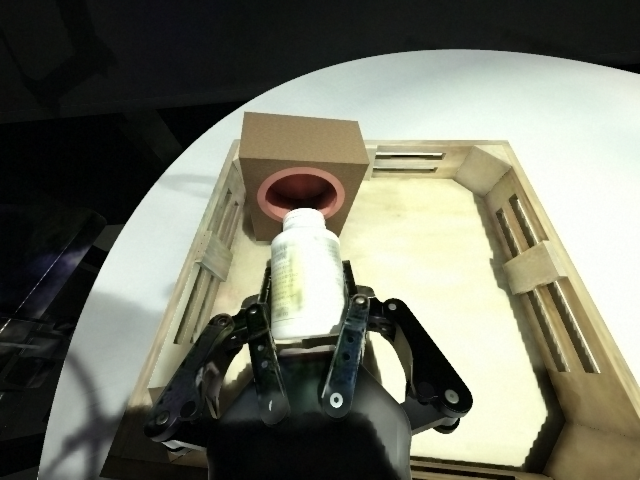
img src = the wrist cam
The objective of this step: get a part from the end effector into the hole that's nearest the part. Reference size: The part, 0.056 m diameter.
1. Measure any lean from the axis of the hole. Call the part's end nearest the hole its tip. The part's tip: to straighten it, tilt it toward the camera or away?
Away, by 4°.
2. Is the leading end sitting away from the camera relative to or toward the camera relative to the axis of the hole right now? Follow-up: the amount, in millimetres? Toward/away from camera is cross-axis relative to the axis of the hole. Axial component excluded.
away, 21.6 mm
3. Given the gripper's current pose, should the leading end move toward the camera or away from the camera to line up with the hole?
toward
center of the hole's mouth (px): (301, 200)
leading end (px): (303, 219)
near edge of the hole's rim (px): (300, 173)
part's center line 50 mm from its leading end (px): (307, 274)
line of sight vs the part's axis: 59°
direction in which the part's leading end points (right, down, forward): [-0.09, -0.90, 0.43]
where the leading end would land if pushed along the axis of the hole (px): (303, 216)
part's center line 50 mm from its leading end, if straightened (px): (307, 272)
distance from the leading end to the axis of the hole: 21.6 mm
